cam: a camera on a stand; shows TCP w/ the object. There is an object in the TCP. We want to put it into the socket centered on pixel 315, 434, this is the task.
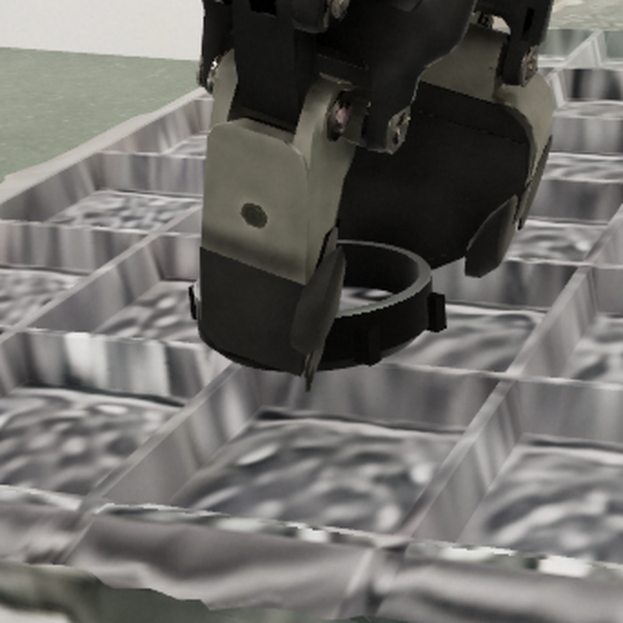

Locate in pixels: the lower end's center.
(317, 332)

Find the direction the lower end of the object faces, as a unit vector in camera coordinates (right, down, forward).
[0.04, 0.93, 0.36]

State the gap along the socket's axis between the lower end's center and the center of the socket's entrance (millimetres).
12.2

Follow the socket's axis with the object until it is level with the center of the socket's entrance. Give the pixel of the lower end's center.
(321, 388)

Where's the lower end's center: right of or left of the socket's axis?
right

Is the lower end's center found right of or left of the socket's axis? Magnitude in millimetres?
1.9 mm right

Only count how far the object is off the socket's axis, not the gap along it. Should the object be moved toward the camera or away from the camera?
toward the camera

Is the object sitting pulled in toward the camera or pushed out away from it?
Pushed out away from the camera, 21.4 mm.

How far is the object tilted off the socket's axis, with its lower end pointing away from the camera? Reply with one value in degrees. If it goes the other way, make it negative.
-1

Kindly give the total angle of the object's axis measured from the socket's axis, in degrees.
1
